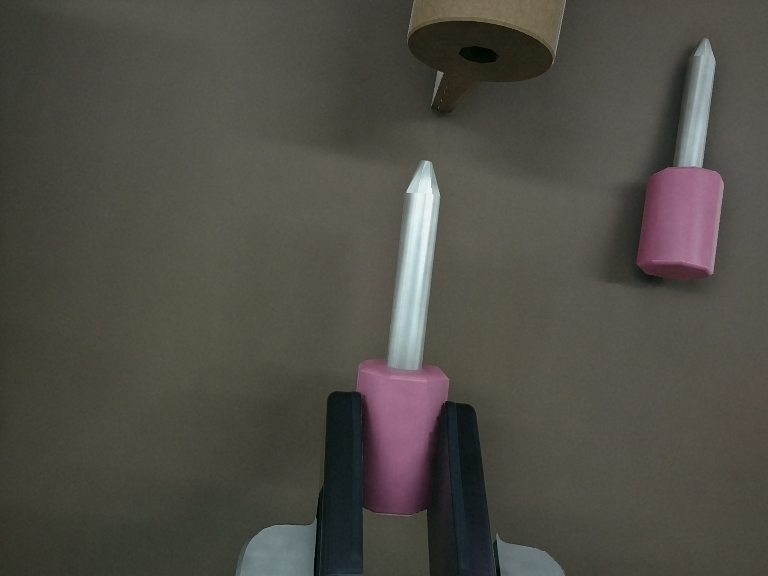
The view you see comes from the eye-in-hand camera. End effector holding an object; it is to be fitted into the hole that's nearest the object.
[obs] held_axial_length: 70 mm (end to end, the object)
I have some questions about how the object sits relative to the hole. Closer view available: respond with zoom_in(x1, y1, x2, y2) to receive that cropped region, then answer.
zoom_in(270, 0, 670, 400)
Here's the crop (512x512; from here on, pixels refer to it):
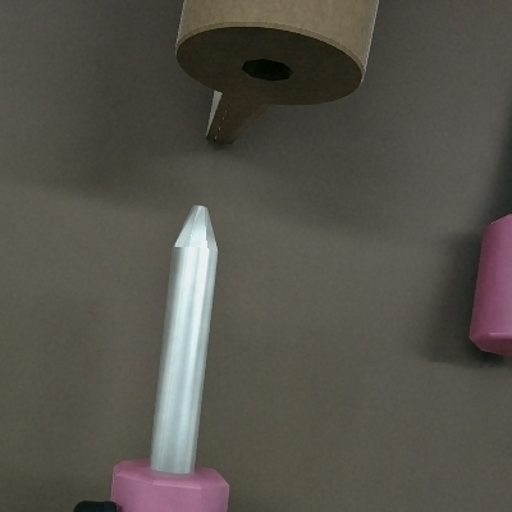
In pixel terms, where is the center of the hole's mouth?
(267,70)
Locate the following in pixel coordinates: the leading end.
(199,206)
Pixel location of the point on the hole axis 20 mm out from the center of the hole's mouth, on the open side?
(244,193)
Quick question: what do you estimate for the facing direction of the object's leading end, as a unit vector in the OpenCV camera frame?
[0.11, -0.99, -0.04]
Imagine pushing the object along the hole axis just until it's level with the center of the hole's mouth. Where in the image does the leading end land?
(227,56)
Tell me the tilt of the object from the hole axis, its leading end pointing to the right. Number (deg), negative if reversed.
-4.4
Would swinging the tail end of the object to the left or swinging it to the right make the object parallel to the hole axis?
Left
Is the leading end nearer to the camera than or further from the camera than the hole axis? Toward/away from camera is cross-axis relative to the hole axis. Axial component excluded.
Nearer
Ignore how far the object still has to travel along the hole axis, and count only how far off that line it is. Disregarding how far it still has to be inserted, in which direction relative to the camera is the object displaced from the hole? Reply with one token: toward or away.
toward
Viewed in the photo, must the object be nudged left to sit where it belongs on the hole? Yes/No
No
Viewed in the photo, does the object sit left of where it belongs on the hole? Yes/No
Yes
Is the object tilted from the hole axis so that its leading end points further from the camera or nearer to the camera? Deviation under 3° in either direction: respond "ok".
ok
